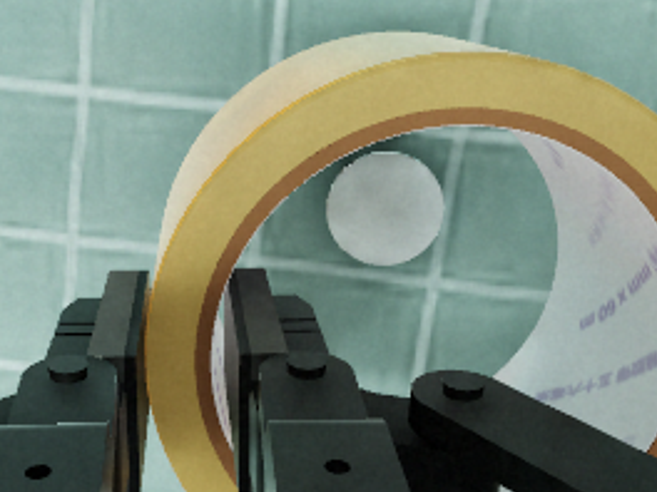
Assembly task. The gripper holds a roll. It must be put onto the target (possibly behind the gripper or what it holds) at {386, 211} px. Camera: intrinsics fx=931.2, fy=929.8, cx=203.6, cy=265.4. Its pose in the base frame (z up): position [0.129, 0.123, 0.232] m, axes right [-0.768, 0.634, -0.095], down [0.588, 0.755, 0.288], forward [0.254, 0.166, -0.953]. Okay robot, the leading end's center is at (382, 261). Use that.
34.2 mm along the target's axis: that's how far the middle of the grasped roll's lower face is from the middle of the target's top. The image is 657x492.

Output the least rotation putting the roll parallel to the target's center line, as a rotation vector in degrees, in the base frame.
[4, 4, 0]
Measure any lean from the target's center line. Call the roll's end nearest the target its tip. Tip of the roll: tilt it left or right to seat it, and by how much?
Right by 6°
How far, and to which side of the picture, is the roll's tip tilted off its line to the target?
6° to the left
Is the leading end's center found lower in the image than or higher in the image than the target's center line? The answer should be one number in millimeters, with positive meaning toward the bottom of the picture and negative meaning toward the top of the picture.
2.6
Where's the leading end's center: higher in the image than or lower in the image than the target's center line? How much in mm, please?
lower, 2.6 mm
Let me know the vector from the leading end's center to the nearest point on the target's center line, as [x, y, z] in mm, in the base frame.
[-4.4, 0.3, 0.0]
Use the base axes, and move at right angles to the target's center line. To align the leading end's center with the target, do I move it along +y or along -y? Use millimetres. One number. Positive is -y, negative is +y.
-0.3
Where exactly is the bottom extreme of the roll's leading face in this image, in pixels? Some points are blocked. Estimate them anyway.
(371, 460)
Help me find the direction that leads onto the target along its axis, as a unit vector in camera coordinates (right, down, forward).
[0.09, -0.29, 0.95]
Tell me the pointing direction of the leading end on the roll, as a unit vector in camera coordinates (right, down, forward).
[0.00, -0.29, 0.96]
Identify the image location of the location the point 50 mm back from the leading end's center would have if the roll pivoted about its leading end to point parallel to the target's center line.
(410, 349)
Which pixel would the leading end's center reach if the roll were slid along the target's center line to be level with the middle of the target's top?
(370, 221)
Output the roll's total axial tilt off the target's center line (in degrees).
6 deg
